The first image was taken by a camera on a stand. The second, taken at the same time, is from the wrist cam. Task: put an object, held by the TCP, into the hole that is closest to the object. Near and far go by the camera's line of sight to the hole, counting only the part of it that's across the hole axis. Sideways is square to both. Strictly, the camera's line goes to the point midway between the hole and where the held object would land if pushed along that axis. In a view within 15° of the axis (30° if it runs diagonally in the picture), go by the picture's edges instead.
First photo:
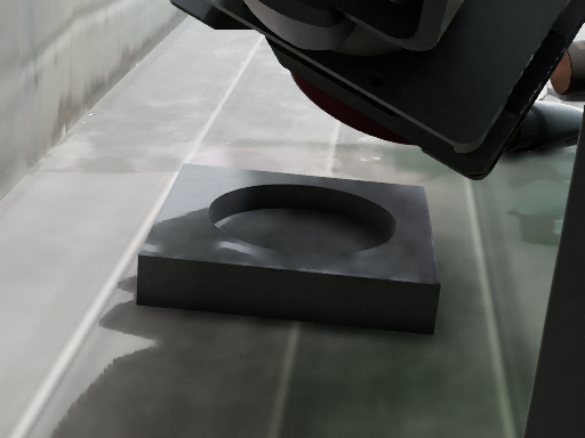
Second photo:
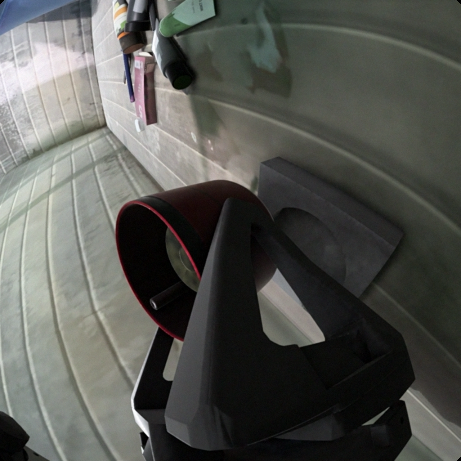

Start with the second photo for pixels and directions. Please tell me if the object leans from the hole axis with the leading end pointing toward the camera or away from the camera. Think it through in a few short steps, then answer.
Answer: If it were straight, the object would be seen about 65° from end-on
It's seen about 44° from end-on
Its tail end leans 65 - 44 = 21° toward the camera, so its leading end points away from the camera
Answer: Away
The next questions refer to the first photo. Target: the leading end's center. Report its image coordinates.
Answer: x=371, y=92
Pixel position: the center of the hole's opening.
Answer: x=302, y=216
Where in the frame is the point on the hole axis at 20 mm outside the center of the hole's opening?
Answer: x=307, y=163
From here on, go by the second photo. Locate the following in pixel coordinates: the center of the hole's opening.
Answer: x=301, y=255
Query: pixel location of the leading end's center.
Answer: x=227, y=238
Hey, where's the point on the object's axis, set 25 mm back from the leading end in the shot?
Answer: x=195, y=255
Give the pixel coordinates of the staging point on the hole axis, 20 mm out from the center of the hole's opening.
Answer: x=281, y=271
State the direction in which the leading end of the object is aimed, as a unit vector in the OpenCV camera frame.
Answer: [0.61, -0.30, 0.74]
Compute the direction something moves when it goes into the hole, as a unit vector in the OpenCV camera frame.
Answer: [0.79, -0.42, 0.44]
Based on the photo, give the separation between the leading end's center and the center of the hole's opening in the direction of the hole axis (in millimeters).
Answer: 40.8
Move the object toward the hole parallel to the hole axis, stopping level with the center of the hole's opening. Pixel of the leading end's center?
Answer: x=277, y=210
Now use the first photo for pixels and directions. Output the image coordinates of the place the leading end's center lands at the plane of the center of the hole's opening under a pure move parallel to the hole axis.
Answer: x=359, y=196
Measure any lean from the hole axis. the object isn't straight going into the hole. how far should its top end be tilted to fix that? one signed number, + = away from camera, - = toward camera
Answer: +13°
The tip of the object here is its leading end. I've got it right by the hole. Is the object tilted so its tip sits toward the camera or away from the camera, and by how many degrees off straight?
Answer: Tip away from the camera, 13°
